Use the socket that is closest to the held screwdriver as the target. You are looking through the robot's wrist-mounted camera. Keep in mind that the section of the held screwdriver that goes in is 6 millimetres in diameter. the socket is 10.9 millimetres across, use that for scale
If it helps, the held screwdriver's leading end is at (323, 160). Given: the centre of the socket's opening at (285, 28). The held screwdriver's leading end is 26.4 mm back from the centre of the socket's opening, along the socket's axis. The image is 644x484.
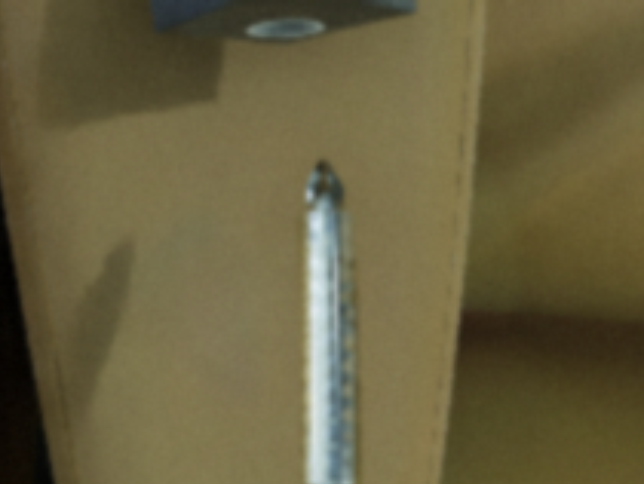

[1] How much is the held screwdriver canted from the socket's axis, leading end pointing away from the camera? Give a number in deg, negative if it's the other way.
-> 20.4
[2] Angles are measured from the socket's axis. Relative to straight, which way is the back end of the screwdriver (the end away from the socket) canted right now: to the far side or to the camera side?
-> Camera side
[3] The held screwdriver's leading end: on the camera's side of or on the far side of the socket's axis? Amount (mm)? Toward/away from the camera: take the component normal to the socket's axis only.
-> Hard to tell from this view: somewhere between 15.0 mm to the camera's side and 4.0 mm to the camera's side. A closer look or another angle would help.
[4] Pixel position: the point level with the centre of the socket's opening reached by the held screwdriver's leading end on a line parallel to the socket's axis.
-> (307, 17)
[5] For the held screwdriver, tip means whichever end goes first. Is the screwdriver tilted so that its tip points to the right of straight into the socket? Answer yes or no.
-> yes
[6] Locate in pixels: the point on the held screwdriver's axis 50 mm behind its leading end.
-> (330, 441)
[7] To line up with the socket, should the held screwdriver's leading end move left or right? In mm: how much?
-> Left, 3.8 mm
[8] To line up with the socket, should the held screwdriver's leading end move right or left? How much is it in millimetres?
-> Left, 3.8 mm
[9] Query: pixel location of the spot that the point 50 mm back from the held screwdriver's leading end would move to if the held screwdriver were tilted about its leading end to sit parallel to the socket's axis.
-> (346, 439)
